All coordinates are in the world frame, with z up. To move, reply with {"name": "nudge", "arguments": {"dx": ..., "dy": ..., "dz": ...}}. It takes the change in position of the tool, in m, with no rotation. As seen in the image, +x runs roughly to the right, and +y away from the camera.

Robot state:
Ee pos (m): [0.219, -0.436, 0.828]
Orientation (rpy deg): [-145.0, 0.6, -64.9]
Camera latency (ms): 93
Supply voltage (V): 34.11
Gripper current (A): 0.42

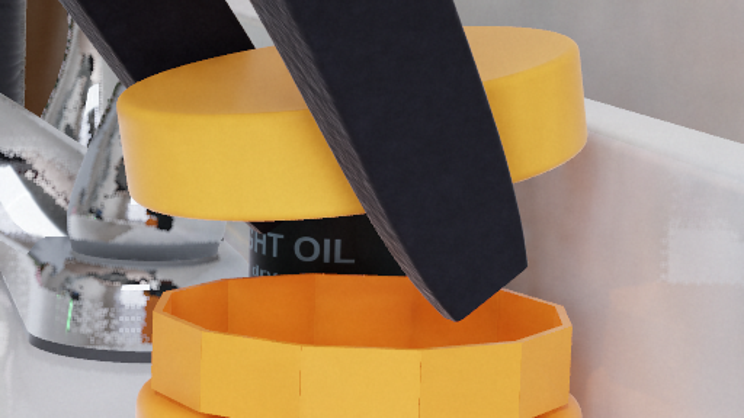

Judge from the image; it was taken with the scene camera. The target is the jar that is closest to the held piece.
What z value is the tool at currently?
0.828 m
